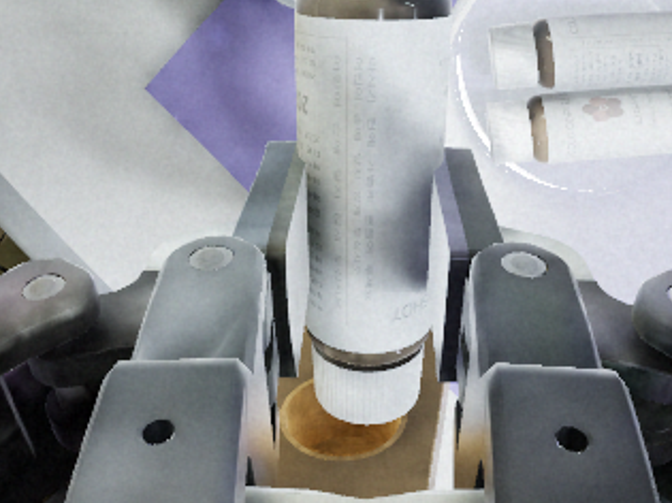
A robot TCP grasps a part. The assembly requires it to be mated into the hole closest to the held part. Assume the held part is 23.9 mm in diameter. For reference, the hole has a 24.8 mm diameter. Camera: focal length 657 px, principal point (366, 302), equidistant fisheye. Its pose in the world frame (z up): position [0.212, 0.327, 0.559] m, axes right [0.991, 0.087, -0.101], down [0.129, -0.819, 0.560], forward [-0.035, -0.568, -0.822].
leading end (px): (367, 391)
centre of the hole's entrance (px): (343, 413)
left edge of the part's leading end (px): (315, 391)
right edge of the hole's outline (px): (401, 411)
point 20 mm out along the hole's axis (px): (339, 339)
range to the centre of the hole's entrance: 14.0 cm
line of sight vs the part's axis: 49.7°
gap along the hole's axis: 7.8 mm
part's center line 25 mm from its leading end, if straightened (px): (365, 287)
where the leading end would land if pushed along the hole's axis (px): (367, 418)
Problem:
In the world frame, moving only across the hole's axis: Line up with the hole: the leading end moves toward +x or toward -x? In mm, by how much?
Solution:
-x, 5.3 mm
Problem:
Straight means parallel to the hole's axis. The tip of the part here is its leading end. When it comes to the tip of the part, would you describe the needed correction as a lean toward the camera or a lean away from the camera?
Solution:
Away
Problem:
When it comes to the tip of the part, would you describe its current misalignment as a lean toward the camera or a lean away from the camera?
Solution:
Toward
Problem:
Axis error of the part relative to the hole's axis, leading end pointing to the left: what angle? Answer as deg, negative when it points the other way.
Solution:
1.4
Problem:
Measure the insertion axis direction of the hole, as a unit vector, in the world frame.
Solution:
[0.10, -1.00, 0.00]
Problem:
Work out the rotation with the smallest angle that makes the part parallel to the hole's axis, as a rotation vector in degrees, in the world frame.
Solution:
[2, 0, 1]
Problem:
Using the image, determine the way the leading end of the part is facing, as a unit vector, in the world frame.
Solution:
[0.08, -1.00, 0.03]
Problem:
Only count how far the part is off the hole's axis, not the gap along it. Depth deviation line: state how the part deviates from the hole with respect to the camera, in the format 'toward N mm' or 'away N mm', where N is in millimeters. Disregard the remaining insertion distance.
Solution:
toward 1.7 mm
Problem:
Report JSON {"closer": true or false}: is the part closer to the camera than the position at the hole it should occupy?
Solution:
{"closer": true}
